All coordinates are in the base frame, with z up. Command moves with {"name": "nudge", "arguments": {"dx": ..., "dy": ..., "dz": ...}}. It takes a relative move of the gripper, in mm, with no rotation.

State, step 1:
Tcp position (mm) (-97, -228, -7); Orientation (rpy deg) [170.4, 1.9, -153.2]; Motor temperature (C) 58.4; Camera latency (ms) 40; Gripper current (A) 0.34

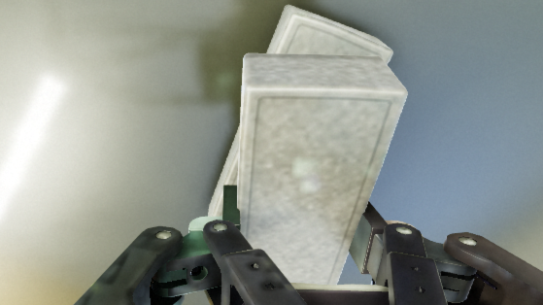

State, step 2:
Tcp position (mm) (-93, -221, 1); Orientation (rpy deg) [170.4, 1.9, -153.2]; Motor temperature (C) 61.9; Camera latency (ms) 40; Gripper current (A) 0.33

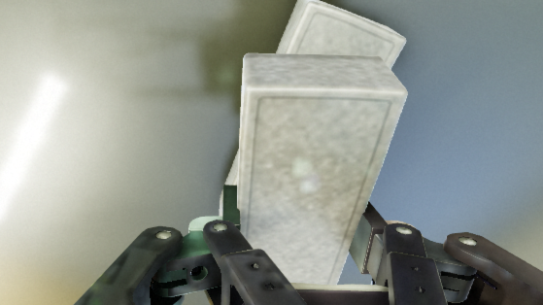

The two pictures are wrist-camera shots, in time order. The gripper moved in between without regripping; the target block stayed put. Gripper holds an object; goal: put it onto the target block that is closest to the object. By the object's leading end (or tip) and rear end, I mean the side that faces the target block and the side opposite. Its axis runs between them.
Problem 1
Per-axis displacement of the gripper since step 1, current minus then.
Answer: (4, 7, 8)
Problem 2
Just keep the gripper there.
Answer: {"name": "nudge", "arguments": {"dx": 0, "dy": 0, "dz": 0}}
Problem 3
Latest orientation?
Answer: [170.4, 1.9, -153.2]
